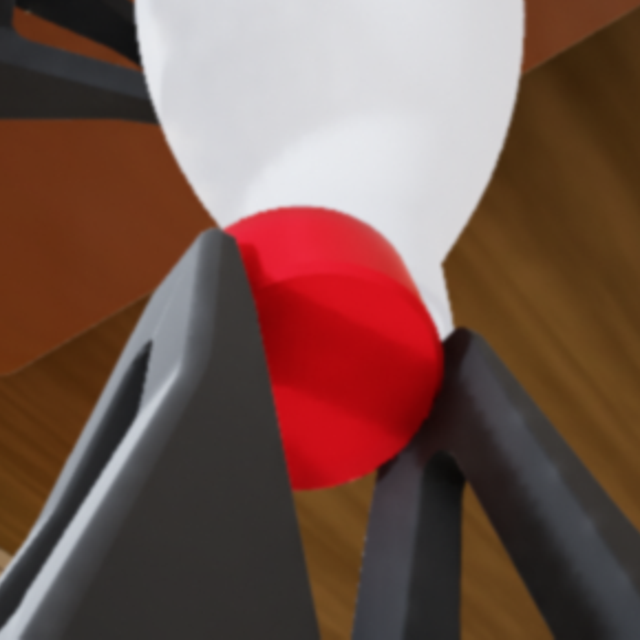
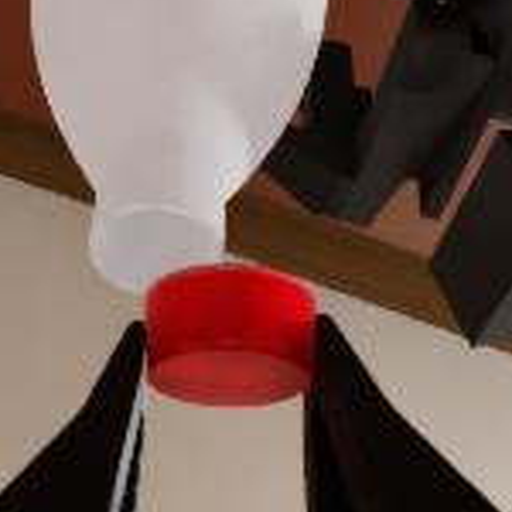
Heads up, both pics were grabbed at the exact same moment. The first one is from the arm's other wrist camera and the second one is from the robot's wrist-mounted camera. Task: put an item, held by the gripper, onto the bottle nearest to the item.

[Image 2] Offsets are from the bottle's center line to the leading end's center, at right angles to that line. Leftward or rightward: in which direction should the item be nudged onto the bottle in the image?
Leftward

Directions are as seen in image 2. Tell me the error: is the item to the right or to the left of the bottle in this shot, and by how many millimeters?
To the right, 14 millimeters

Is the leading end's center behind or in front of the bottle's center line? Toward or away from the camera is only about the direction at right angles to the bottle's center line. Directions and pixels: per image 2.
Behind

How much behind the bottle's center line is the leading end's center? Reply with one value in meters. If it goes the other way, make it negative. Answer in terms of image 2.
0.004

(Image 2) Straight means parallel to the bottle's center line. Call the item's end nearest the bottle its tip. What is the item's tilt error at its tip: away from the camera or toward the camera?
The tip is off by 15° toward the camera.

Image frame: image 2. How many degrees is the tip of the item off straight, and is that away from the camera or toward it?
15°, toward the camera
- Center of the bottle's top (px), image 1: [362, 340]
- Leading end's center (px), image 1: [291, 318]
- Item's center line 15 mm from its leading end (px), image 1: [313, 384]
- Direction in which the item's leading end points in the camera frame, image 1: [-0.14, -0.44, 0.89]
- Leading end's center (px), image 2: [230, 301]
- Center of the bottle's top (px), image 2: [155, 252]
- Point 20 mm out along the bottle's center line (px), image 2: [148, 339]
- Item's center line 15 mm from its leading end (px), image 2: [228, 379]
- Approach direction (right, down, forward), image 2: [0.06, -0.77, 0.64]
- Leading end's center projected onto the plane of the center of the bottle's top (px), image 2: [230, 272]
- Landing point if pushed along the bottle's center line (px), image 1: [290, 281]

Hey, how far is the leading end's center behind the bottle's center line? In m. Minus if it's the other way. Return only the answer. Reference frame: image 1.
-0.012

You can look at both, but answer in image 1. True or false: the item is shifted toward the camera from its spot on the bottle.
True
